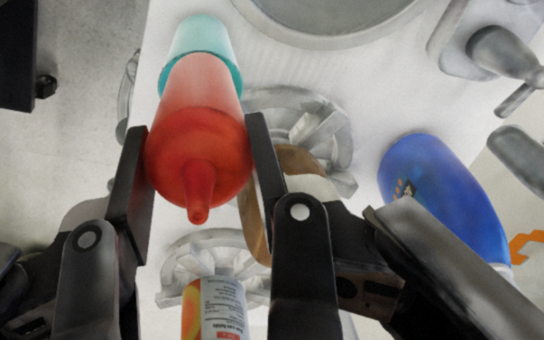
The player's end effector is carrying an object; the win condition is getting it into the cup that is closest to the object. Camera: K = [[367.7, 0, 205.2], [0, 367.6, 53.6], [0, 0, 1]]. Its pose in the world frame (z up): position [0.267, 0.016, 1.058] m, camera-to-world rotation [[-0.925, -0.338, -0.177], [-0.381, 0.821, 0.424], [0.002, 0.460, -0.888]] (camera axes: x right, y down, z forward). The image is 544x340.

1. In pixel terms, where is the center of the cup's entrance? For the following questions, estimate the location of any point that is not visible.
[200, 88]
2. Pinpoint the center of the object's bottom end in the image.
[200, 82]
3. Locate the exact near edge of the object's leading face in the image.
[200, 51]
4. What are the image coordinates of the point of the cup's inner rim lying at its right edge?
[242, 89]
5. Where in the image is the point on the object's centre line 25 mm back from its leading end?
[199, 97]
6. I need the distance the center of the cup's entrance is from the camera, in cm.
20.9 cm
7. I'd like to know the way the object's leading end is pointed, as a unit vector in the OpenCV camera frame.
[-0.01, -0.21, 0.98]
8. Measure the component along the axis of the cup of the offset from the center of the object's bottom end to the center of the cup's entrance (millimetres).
7.1
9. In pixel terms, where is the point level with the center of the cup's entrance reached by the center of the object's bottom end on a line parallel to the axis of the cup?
[200, 75]
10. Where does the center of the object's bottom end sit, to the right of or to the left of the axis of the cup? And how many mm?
0.4 mm left
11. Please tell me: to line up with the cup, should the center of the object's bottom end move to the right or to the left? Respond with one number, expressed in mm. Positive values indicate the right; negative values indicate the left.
0.4
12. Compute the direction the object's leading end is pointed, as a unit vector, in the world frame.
[-0.09, 0.25, -0.96]
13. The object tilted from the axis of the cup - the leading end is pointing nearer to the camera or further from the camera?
Further
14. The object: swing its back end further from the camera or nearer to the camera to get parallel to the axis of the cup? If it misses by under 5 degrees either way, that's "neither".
Further
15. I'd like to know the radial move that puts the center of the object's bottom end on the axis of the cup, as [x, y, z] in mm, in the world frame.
[-3.5, 7.8, 0.0]
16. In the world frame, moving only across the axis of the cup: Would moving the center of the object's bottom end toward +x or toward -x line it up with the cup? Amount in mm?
3.5 mm -x
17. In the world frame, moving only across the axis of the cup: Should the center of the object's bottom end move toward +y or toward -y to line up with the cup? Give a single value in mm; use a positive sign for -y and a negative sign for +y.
-7.8
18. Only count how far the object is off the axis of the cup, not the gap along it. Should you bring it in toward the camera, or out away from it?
Out away from it
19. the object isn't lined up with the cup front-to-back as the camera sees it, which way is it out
forward, toward the camera
